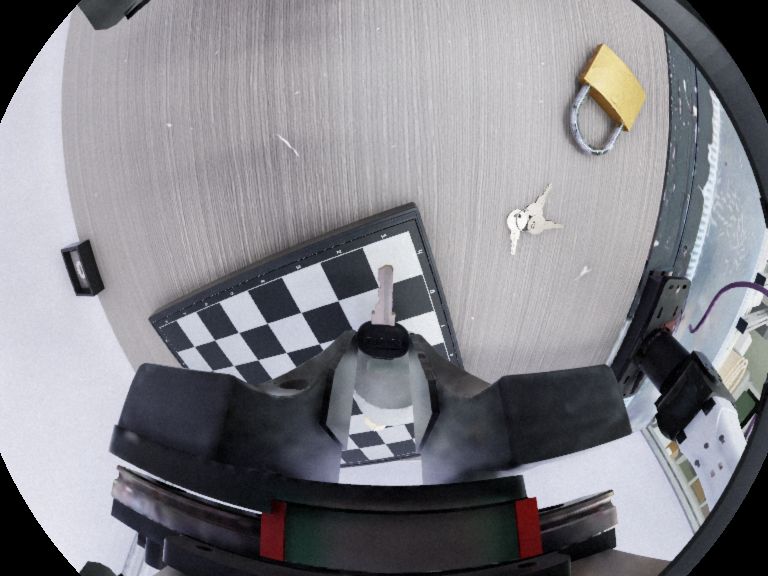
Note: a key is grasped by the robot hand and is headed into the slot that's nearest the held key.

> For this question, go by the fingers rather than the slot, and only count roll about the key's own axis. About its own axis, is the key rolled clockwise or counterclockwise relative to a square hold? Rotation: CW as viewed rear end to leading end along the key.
Clockwise
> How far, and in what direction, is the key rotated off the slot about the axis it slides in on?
5 degrees clockwise
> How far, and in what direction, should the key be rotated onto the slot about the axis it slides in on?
5 degrees counterclockwise
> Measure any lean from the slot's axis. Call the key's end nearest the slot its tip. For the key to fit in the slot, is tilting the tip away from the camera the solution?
Yes
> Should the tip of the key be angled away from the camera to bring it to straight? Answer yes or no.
yes
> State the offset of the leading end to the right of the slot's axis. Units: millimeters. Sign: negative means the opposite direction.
-6
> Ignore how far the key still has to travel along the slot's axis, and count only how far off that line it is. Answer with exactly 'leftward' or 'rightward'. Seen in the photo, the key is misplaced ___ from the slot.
leftward
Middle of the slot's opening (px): (392, 366)
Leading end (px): (382, 355)
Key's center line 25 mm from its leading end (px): (383, 327)
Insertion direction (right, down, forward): [0.00, 0.62, 0.79]
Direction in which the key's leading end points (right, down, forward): [-0.01, 0.71, 0.70]
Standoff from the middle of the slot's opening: 14 mm
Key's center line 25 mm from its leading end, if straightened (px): (382, 333)
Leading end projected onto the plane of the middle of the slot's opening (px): (383, 365)
